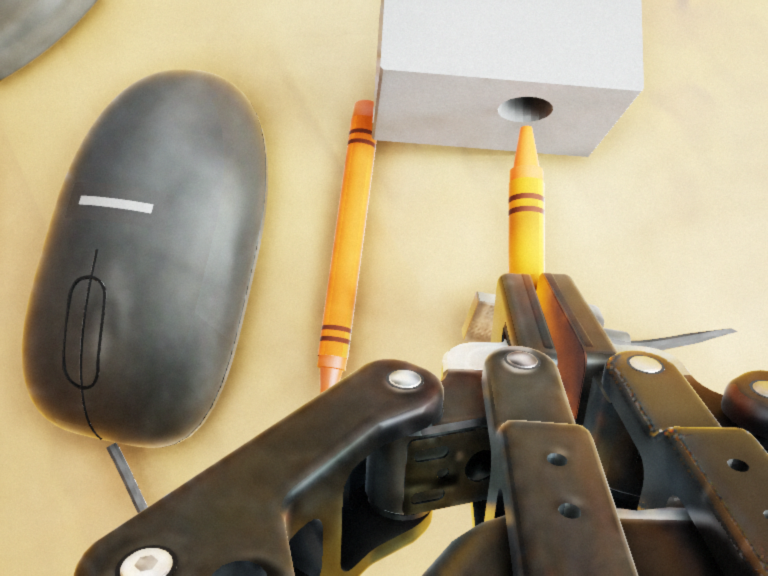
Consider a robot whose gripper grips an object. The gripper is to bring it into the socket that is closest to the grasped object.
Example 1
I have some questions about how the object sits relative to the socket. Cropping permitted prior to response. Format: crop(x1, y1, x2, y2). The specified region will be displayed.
crop(410, 50, 630, 270)
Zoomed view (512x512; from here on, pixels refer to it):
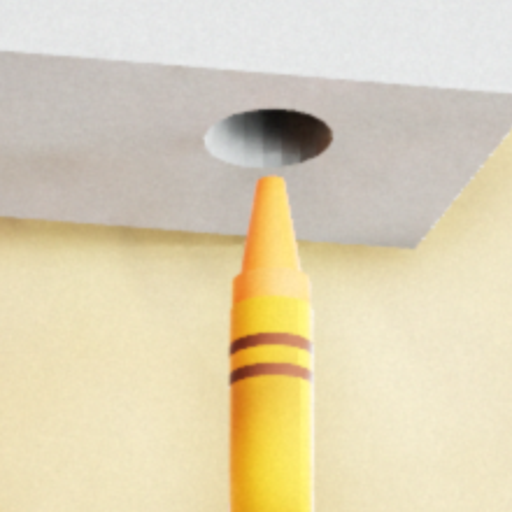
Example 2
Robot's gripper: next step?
It's lined up and straight, so push it straight in.
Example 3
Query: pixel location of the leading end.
(270, 178)
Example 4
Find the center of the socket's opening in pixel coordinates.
(268, 139)
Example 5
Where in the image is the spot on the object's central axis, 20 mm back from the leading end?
(270, 369)
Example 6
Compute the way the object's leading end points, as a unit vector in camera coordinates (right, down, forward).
[0.04, -0.97, 0.23]
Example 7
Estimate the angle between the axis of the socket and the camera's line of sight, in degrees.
63
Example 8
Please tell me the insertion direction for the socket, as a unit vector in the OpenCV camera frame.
[0.05, -0.97, 0.24]
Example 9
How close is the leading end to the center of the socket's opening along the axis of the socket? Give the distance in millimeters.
5.1 mm
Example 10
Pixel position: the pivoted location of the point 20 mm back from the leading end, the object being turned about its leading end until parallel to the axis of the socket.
(268, 368)
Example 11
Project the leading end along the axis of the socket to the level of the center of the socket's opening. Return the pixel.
(270, 131)
